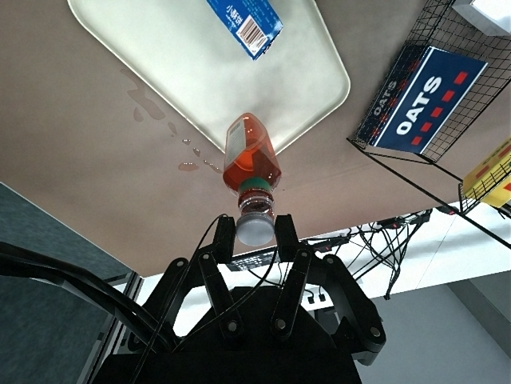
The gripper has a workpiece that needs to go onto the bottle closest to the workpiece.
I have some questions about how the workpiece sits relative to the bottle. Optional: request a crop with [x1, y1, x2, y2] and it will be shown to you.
[200, 160, 300, 260]
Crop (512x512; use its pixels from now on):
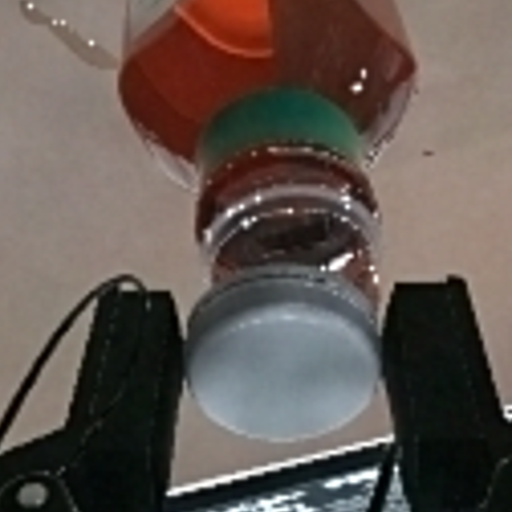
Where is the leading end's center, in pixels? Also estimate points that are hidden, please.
(282, 336)
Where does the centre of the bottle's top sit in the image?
(297, 306)
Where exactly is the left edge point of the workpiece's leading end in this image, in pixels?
(186, 343)
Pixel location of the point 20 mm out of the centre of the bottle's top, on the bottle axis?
(306, 384)
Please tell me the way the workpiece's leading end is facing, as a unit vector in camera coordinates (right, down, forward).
[-0.01, -0.58, 0.81]
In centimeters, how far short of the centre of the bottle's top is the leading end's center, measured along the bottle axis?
0.6 cm
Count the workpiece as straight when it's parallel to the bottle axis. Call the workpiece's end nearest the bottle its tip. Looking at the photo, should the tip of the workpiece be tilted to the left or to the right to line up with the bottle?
To the left.
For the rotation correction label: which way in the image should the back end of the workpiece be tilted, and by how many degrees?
Right, 3.6°
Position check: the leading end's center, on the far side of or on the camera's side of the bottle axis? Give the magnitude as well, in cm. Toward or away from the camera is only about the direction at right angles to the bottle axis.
far side, 0.2 cm
